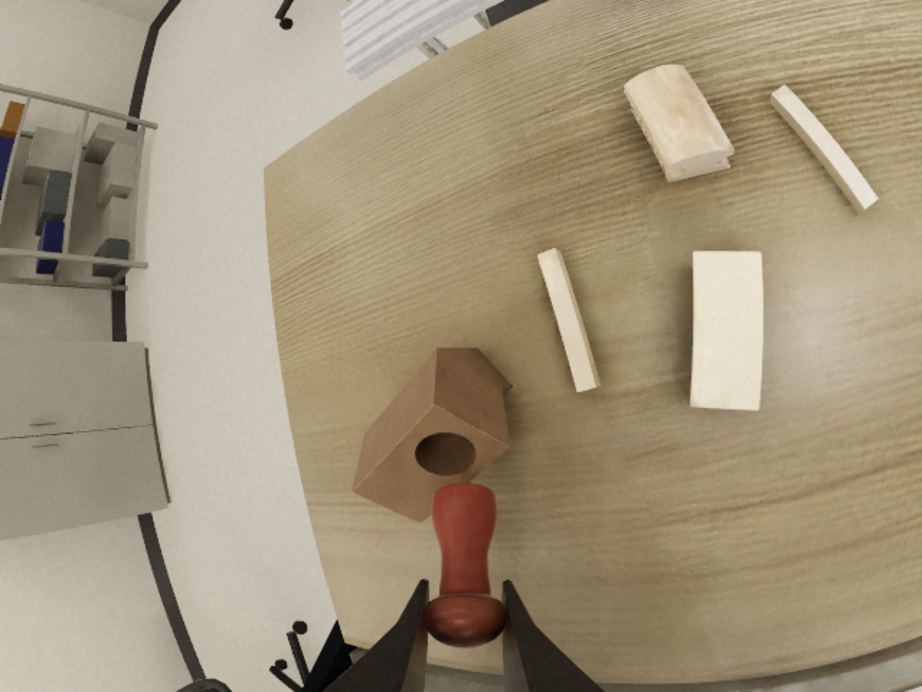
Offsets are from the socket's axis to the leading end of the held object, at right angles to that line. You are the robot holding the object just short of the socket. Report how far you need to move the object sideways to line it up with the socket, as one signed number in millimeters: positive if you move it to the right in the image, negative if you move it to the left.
-7 mm
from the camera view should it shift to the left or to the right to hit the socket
to the left
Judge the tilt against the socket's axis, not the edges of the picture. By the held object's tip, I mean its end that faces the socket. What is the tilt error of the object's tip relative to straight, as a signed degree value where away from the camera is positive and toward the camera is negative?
-14°
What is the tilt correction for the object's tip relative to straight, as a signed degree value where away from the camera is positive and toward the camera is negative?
+14°
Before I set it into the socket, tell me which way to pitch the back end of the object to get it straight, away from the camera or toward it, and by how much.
Toward the camera by 14°
